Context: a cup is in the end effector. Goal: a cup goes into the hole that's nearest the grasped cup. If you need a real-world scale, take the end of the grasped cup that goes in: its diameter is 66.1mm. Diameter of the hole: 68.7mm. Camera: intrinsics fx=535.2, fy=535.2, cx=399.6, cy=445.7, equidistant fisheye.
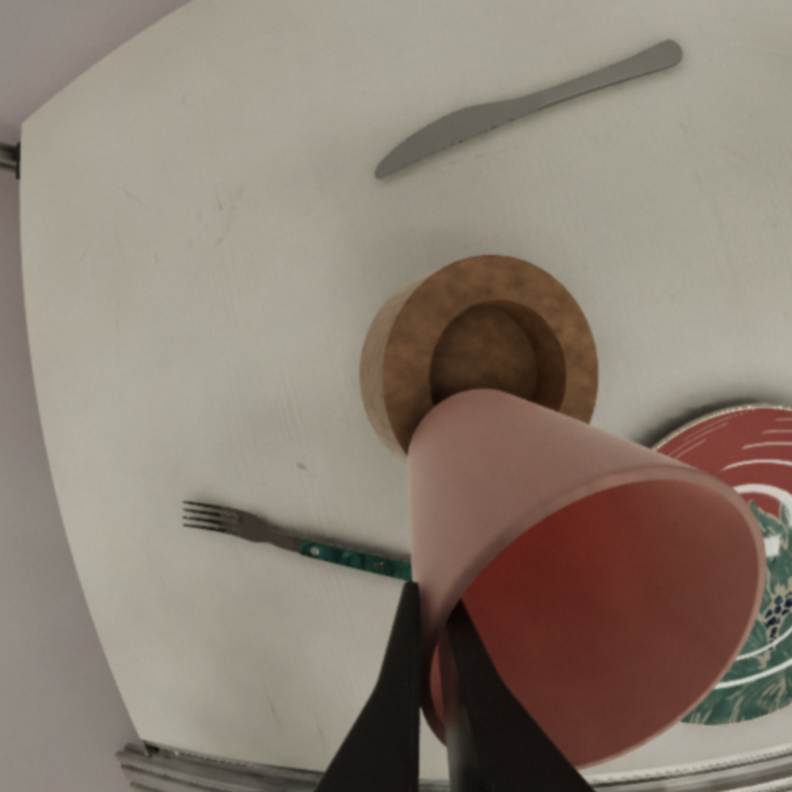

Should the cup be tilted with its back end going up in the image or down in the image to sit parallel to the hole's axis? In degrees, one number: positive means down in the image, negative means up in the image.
-11.3
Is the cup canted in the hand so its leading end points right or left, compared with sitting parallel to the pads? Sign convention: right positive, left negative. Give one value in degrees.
-6.1
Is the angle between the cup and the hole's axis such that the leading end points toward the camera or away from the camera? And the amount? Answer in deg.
Away, 8.6°
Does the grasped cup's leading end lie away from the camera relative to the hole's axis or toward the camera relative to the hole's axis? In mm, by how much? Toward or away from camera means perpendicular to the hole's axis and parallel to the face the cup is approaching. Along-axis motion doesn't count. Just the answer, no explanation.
Toward, 6.4 mm
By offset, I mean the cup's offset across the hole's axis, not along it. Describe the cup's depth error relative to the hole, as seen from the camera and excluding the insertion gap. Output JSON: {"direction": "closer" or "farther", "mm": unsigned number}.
{"direction": "closer", "mm": 6.4}
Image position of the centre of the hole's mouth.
x=502, y=377
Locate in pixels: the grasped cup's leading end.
x=478, y=458
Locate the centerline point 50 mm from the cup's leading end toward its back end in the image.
x=513, y=507
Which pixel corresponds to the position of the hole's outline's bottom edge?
x=484, y=453
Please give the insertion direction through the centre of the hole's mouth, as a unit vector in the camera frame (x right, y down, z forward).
[-0.30, -0.16, 0.94]
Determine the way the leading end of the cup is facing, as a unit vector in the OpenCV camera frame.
[-0.11, -0.32, 0.94]
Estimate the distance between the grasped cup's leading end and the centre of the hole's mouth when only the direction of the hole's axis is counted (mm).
7.5 mm
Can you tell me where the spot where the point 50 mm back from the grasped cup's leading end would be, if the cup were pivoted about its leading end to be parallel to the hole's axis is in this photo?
x=540, y=484
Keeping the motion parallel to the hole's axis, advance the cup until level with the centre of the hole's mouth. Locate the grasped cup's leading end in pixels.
x=470, y=455
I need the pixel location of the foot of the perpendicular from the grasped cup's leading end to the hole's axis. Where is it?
x=510, y=378
